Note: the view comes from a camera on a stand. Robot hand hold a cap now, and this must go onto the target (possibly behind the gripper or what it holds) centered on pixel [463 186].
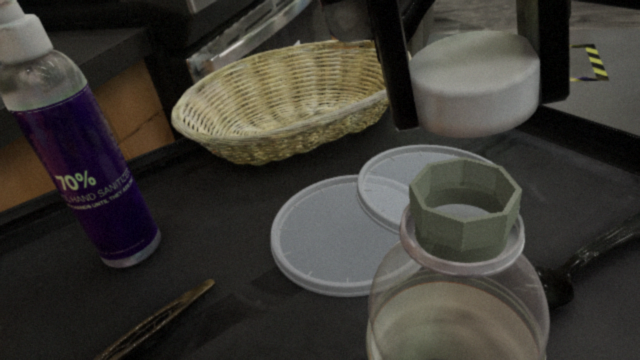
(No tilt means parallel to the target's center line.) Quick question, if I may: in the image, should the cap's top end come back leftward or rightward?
It should come back 6° rightward.
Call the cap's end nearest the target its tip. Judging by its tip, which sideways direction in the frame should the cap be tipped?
Left
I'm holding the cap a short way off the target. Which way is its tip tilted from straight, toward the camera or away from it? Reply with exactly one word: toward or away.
away
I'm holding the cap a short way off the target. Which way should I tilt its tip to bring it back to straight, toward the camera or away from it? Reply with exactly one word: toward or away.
toward
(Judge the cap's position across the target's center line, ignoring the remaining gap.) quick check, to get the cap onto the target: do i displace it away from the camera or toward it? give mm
toward the camera, 19.8 mm
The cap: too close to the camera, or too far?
Too far
